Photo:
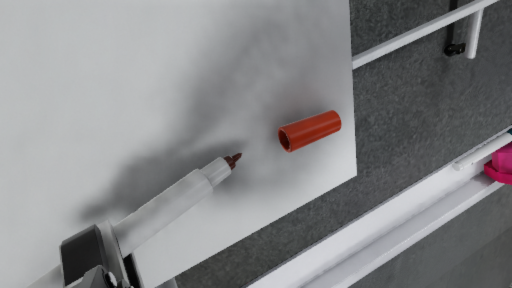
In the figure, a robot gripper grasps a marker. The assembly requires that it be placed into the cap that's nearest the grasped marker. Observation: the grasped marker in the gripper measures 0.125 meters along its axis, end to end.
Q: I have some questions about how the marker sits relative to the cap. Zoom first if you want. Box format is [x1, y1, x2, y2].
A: [180, 60, 320, 200]
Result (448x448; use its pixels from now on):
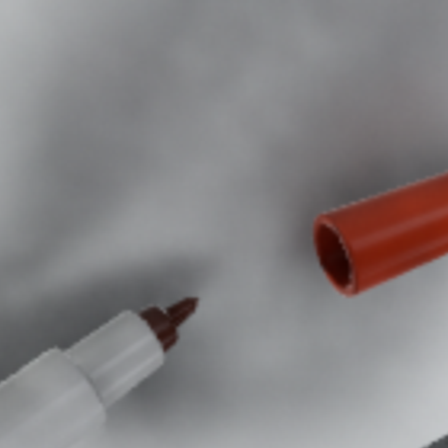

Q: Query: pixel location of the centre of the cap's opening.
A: [333, 256]

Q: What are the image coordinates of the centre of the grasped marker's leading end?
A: [199, 298]

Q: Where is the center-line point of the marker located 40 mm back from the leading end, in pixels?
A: [9, 434]

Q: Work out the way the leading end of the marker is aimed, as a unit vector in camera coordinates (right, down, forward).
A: [0.74, -0.54, 0.40]

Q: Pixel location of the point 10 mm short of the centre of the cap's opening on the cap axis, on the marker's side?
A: [285, 275]

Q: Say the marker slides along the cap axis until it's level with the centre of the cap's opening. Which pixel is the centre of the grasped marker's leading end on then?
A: [331, 247]

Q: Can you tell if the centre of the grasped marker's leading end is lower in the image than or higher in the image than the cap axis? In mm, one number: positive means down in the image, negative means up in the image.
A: -1.7

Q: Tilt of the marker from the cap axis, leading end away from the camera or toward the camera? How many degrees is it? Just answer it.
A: Away, 7°

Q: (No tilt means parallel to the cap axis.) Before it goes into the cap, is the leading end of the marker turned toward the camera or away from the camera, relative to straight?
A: away

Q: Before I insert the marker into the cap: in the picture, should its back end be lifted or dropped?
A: Lifted

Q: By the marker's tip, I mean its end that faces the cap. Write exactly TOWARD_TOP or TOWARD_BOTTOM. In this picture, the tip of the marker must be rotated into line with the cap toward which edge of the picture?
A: TOWARD_BOTTOM
